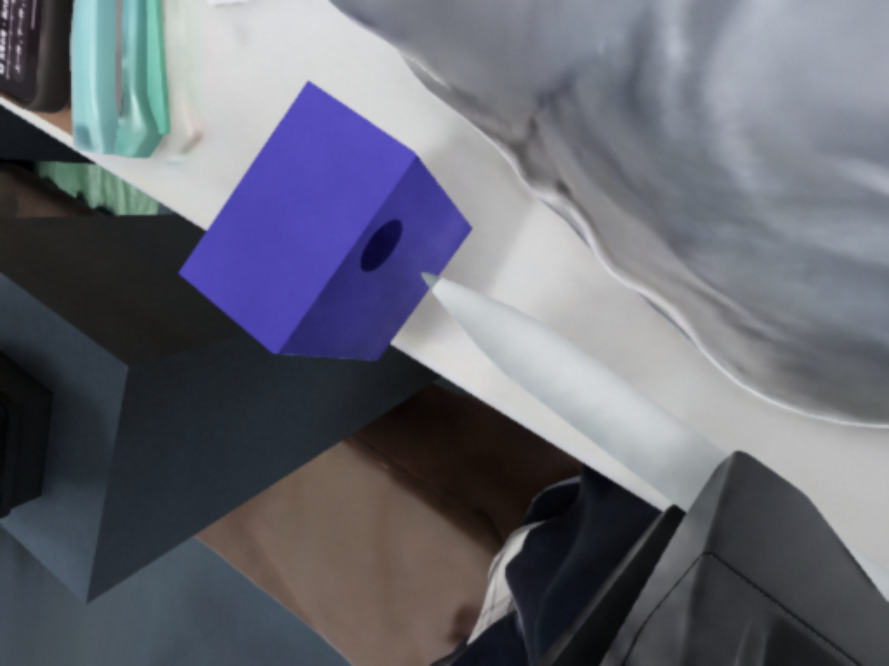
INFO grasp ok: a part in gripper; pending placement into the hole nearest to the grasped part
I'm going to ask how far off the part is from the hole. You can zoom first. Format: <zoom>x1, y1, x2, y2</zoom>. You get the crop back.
<zoom>220, 100, 650, 530</zoom>
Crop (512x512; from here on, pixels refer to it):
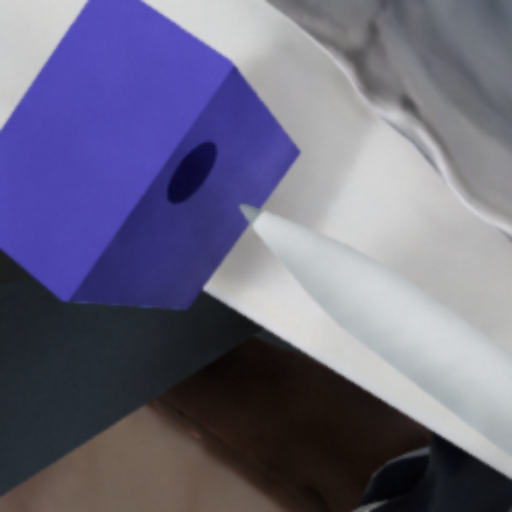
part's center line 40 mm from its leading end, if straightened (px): [482, 383]
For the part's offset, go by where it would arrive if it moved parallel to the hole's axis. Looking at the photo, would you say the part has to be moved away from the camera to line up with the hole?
Yes
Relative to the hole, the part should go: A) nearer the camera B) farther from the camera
B
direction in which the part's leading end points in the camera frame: [-0.77, -0.59, 0.23]
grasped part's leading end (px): [240, 205]
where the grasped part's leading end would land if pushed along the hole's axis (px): [167, 151]
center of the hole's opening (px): [192, 173]
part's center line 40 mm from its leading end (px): [481, 384]
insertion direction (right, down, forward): [-0.77, -0.59, 0.23]
